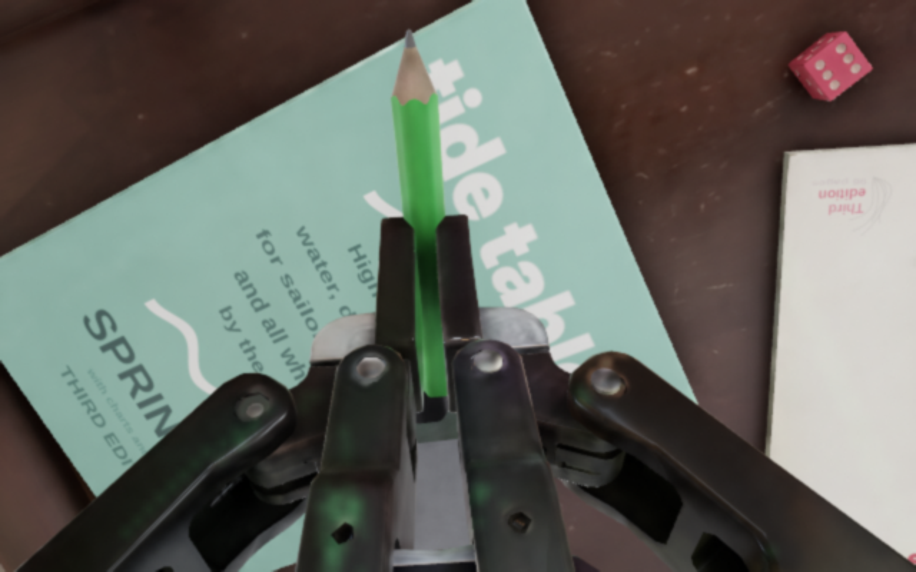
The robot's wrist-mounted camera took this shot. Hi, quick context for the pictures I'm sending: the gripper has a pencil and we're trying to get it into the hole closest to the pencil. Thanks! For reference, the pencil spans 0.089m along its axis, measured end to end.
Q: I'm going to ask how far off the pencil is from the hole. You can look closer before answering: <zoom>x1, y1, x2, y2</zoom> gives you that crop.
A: <zoom>360, 280, 550, 470</zoom>
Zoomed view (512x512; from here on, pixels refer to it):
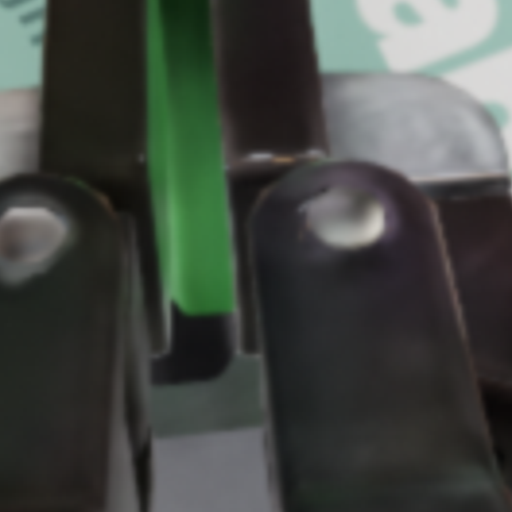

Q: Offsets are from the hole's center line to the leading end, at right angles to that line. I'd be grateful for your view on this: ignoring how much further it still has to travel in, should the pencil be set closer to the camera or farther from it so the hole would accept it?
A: closer

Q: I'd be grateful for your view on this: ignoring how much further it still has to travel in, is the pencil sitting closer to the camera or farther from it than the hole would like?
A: farther

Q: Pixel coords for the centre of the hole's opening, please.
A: [183, 337]

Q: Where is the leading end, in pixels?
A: [210, 284]

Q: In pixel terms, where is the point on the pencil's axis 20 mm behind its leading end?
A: [196, 124]

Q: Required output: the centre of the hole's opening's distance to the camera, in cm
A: 18.0 cm

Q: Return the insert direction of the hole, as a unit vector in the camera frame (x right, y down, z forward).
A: [0.12, 0.78, 0.61]

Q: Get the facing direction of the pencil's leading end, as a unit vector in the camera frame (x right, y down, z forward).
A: [0.04, 0.80, 0.60]

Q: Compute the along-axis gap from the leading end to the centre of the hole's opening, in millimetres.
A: 4.4

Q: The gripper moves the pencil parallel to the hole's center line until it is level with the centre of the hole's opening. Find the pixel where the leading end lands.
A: [216, 316]

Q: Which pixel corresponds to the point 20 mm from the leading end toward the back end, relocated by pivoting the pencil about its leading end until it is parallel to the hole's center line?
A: [178, 127]
